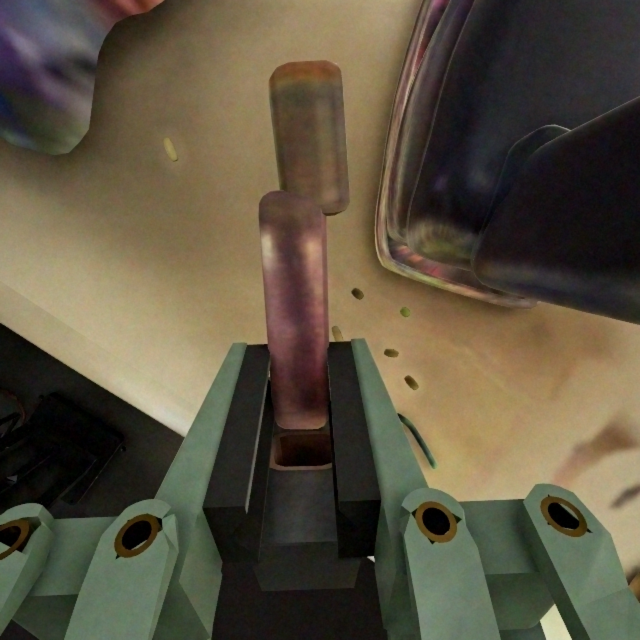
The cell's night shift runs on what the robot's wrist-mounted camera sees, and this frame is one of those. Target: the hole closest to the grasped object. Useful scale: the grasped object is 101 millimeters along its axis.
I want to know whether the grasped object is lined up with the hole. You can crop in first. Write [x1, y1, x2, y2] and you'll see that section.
[120, 220, 450, 550]
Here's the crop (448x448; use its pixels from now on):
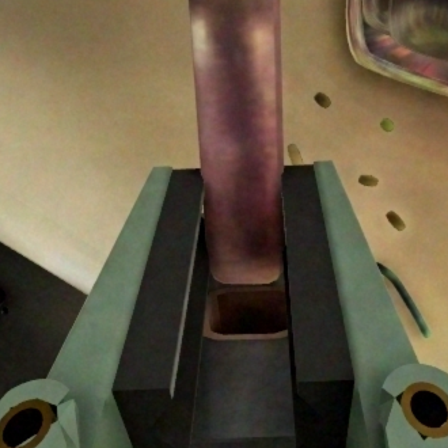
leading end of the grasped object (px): (250, 278)
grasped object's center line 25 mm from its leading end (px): (244, 182)
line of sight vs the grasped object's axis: 57 deg
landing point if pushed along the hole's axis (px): (251, 304)
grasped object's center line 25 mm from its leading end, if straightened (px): (246, 208)
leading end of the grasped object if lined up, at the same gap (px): (250, 286)
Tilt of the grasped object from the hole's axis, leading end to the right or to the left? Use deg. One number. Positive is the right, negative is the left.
0
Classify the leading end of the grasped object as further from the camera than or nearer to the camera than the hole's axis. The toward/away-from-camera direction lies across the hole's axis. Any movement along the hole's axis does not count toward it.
further
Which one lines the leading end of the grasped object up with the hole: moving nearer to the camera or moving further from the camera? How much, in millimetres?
2 mm nearer
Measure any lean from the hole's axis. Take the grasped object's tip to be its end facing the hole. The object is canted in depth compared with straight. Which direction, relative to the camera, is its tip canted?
Toward the camera
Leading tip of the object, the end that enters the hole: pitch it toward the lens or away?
Away
